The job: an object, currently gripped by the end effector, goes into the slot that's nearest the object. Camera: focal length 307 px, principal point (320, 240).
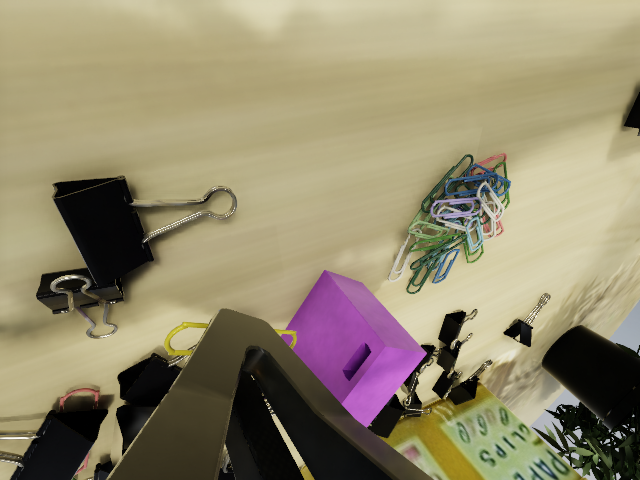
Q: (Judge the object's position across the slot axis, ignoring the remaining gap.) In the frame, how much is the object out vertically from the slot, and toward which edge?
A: 2.7 mm, toward the top edge
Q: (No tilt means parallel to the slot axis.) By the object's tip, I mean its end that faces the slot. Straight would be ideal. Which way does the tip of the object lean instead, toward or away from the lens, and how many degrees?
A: Away from the lens, 6°
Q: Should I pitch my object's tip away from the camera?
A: No.
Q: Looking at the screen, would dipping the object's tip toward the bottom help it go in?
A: Yes
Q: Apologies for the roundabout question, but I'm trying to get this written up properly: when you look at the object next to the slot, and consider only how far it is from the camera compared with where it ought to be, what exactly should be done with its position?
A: Move it closer to the camera
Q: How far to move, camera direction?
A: 2.4 mm toward the camera.
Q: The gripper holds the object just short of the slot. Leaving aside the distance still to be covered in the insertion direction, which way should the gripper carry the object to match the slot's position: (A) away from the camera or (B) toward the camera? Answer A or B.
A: B
